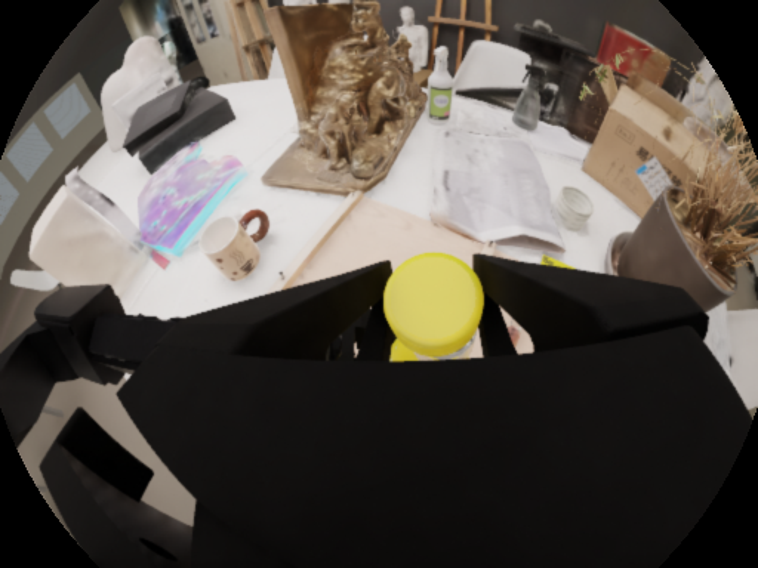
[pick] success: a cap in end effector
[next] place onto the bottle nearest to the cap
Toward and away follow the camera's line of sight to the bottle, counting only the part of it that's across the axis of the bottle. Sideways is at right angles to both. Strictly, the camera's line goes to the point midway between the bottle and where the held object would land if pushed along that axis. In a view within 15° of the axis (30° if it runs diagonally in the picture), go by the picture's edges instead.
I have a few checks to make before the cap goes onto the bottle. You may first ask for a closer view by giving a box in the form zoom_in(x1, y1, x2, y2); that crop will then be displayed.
zoom_in(350, 260, 500, 410)
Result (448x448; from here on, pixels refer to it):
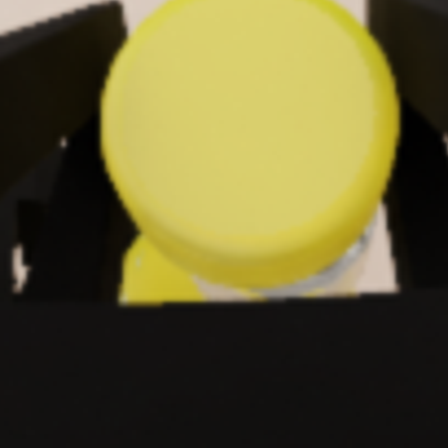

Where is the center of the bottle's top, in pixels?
(294,195)

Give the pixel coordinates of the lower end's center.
(253,155)

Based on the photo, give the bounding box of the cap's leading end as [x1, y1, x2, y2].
[123, 31, 386, 290]

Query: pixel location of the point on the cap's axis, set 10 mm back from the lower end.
(250,131)

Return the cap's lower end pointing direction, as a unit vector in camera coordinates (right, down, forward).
[0.23, 0.35, 0.91]

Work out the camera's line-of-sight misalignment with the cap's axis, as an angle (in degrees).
15.0

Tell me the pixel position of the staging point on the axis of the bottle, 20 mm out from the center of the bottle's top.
(318,142)

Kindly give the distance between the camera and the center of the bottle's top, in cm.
12.4 cm

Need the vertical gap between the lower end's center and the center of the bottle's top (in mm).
27.3

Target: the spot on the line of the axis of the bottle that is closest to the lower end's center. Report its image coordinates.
(329,118)

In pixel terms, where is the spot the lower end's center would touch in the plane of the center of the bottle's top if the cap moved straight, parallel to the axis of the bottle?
(233,226)

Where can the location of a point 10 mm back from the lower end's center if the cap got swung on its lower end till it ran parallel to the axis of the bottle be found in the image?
(264,119)

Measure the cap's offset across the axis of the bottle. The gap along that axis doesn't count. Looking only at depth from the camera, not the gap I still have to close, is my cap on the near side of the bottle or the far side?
It's on the near side.

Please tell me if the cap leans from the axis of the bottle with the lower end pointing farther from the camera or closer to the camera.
farther

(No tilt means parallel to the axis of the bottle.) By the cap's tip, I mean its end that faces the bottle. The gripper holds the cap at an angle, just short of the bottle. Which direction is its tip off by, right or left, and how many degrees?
Right, 5.1 degrees

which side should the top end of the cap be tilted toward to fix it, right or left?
right

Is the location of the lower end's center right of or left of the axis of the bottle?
left

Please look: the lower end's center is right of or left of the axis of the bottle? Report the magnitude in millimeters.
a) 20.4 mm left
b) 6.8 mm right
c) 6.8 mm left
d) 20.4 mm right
c
